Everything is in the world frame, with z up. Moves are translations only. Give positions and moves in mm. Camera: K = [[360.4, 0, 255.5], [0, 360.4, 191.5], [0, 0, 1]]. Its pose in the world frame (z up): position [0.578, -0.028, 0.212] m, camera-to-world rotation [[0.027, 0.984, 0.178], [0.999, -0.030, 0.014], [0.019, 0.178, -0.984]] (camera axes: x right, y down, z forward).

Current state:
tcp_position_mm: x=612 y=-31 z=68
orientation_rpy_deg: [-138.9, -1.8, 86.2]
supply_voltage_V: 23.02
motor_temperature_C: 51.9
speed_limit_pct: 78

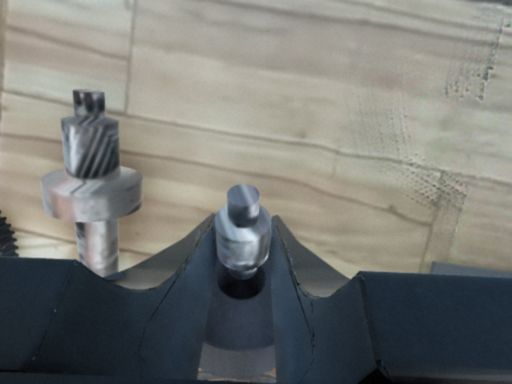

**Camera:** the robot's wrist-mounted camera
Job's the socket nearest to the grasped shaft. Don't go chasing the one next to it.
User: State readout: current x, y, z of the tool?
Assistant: x=612 y=-31 z=68
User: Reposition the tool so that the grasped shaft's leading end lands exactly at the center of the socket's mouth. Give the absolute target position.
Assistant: x=622 y=-32 z=56
